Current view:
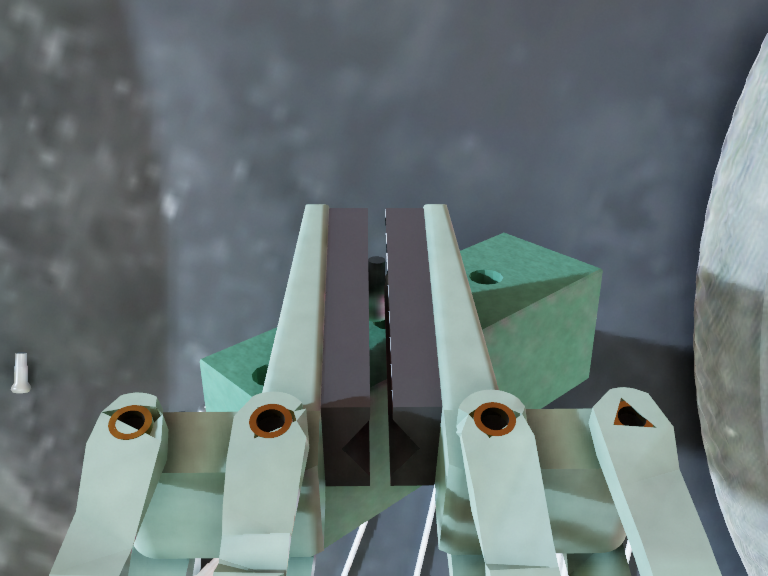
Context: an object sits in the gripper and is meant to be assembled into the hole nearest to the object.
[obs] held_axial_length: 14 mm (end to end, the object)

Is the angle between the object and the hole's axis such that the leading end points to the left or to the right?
Left

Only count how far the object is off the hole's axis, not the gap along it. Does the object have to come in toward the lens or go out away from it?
out

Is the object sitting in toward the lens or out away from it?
in
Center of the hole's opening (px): (390, 320)
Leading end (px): (375, 316)
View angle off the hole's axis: 60.6°
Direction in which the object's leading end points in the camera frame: [-0.03, 0.89, 0.46]
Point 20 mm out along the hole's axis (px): (390, 238)
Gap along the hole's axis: 3.9 mm
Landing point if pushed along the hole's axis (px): (375, 332)
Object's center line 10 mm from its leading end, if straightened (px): (374, 274)
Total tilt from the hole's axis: 1.9°
